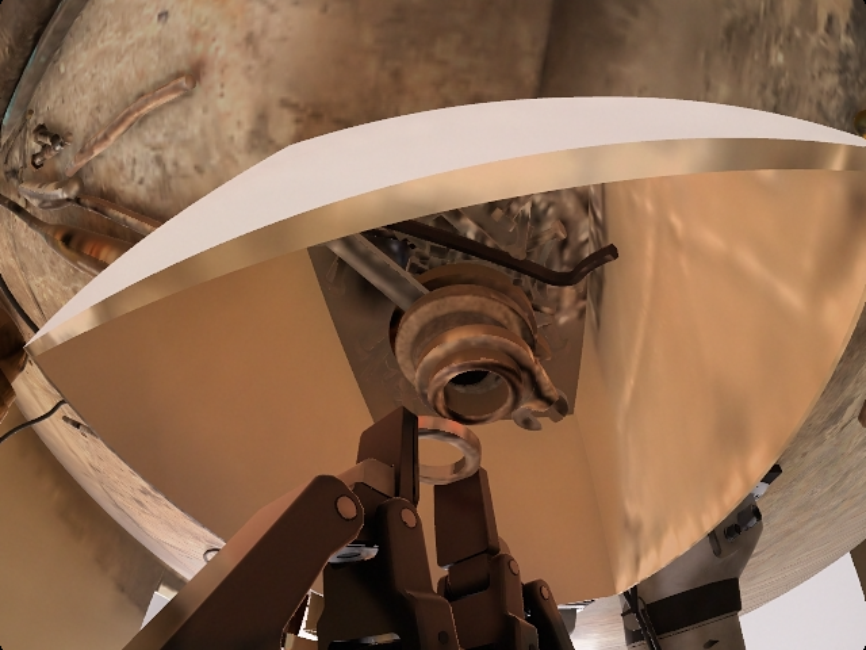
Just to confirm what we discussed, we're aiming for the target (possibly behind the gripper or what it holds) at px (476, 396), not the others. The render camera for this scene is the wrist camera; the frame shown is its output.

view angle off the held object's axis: 55°
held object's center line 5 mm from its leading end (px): x=430, y=458
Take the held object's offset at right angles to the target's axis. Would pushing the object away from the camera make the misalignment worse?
Yes
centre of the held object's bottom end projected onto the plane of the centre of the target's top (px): x=435, y=415
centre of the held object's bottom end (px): x=431, y=447
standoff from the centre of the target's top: 16.1 mm
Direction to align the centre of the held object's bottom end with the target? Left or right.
right
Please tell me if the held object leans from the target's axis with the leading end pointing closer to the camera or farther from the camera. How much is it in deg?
1° closer
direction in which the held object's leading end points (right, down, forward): [0.10, -0.58, 0.80]
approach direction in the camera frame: [0.09, -0.57, 0.82]
